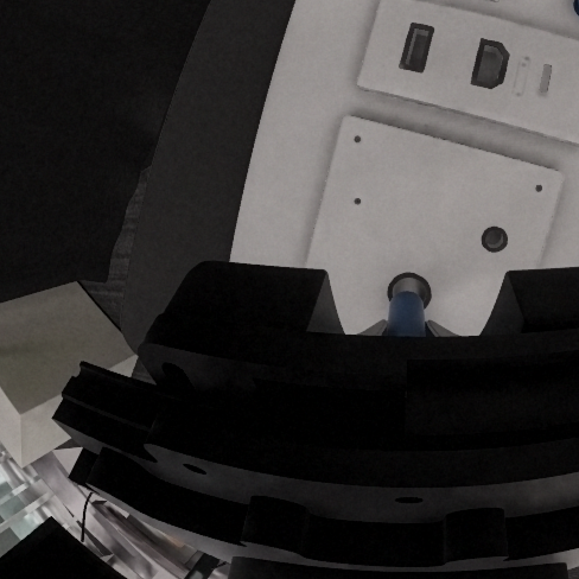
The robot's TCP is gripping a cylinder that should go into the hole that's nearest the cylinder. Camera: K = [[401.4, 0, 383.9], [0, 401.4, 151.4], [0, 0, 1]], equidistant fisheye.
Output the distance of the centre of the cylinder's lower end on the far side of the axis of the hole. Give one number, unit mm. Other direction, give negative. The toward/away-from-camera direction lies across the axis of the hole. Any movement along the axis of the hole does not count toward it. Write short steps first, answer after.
Leading end at (406,306), hole at (409,293)
Gap along the axis ≈ 8.6 mm
Pushed straight in, it lands at (408,300)
Its miss has a component of 6.4 px away from the camera
Scale that way ≈ 1.88 px/mm
Offset = 6.4 / 1.88 = 3.4 mm
Final answer: 3.4

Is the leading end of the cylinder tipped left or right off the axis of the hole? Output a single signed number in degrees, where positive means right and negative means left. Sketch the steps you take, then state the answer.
Leading end at (406,306)
30 mm back along its center line: (406,333)
If it were straight, that would be at (397,331)
The difference has a component of 9.1 px right
At about 2.47 px/mm, that's 9.1 / 2.47 = 3.7 mm
Its rear end leans asin(3.7 / 30) = 7° that way, so its leading end points left
Final answer: -7

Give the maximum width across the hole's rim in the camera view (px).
35 px

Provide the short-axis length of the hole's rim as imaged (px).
32 px

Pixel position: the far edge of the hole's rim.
(403,309)

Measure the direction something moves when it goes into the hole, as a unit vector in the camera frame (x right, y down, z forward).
[0.17, 0.03, 0.98]

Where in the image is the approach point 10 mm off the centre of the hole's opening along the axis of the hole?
(406,300)

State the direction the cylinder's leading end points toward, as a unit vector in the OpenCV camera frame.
[0.05, 0.01, 1.00]

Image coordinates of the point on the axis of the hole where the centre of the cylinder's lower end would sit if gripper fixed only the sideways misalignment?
(407,299)
